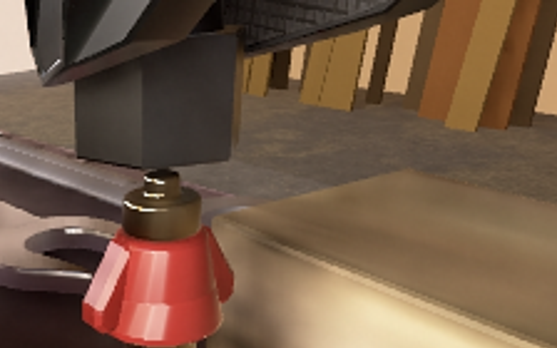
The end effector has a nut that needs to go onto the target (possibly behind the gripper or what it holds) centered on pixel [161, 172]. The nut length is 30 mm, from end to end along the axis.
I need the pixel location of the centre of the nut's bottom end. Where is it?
(159, 151)
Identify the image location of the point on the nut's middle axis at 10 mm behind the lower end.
(160, 78)
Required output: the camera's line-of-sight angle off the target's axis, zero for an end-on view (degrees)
74.9°
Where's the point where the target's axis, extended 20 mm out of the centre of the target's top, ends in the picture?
(164, 10)
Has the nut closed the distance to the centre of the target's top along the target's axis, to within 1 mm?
yes
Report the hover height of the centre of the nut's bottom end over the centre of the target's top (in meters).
0.0006 m
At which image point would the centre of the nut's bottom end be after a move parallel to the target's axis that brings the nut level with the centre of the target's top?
(159, 155)
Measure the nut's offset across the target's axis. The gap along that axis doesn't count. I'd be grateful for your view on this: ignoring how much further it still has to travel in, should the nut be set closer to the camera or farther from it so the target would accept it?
closer
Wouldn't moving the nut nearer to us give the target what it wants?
Yes
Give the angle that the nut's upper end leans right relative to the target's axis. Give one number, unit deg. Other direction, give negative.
0.2
